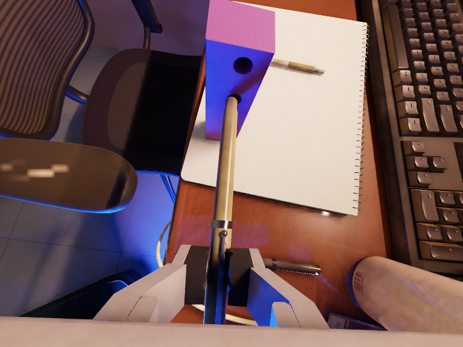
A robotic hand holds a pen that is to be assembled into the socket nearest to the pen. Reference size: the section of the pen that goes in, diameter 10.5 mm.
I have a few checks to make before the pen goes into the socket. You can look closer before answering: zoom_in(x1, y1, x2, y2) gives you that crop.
zoom_in(180, 50, 280, 150)
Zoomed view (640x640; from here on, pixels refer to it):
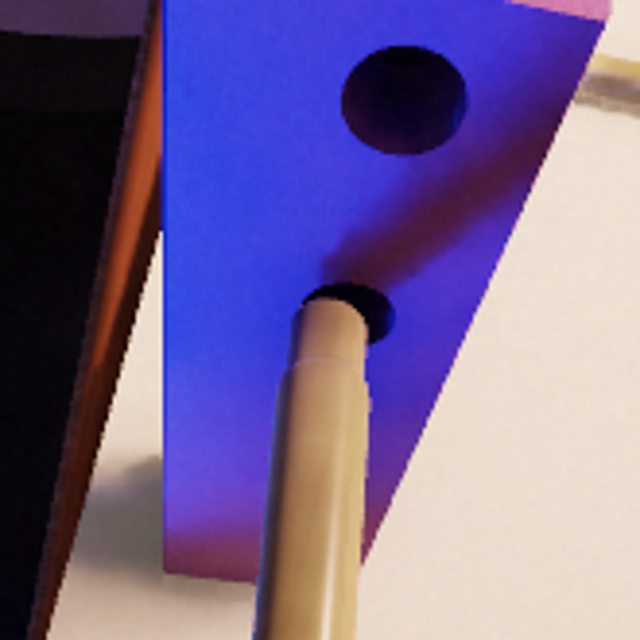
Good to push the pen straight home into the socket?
Not yet. Swing the pen's rear end 7.0 degrees away from the camera, pivoting on its leading end. Move the pen 2 mm right and 4 mm away from the camera. Then guide it straight in.
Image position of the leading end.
x=328, y=326
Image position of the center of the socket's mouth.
x=347, y=316
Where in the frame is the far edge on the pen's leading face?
x=326, y=354
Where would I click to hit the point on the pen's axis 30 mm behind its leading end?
x=311, y=547
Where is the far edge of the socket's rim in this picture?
x=345, y=348
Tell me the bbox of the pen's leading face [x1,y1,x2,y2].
[289, 295, 366, 354]
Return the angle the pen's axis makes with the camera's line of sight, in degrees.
46.0 degrees
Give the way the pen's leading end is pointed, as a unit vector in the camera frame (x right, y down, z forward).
[0.06, -0.94, 0.34]
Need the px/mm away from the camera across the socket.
5.5
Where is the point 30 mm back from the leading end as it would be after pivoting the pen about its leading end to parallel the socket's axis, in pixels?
x=311, y=564
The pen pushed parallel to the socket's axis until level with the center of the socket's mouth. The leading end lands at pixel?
x=330, y=292
